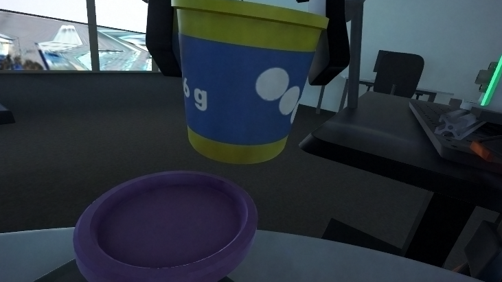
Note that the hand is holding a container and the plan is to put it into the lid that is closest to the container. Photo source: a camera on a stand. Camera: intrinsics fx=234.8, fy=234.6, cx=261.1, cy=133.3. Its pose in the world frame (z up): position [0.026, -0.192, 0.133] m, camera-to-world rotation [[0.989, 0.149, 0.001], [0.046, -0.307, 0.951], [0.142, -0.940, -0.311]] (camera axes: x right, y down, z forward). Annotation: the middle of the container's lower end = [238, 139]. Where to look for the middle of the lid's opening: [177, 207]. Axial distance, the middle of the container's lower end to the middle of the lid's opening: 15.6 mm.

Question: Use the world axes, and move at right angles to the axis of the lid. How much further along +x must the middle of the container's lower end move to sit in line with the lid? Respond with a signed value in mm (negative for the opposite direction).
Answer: -13.7
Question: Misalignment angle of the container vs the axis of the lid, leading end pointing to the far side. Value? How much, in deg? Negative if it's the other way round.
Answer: 6
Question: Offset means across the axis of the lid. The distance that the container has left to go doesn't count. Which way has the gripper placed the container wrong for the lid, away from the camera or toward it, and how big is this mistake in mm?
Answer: Away from the camera, 23.3 mm.
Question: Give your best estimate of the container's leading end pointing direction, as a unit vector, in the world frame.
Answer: [0.01, 0.11, -0.99]
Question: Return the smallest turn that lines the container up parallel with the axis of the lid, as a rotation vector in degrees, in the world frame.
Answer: [-6, 0, 0]
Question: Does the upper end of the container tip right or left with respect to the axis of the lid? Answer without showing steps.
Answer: left
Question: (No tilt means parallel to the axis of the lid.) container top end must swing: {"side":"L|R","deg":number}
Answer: {"side":"R","deg":2}
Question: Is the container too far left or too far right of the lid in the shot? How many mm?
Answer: Right, 18.9 mm
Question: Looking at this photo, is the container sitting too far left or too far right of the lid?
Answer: It's sitting too far right.
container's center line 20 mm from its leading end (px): [242, 91]
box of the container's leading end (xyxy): [188, 121, 284, 165]
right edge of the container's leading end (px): [283, 142]
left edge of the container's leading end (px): [188, 137]
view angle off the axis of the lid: 54 degrees
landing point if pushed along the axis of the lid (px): [233, 174]
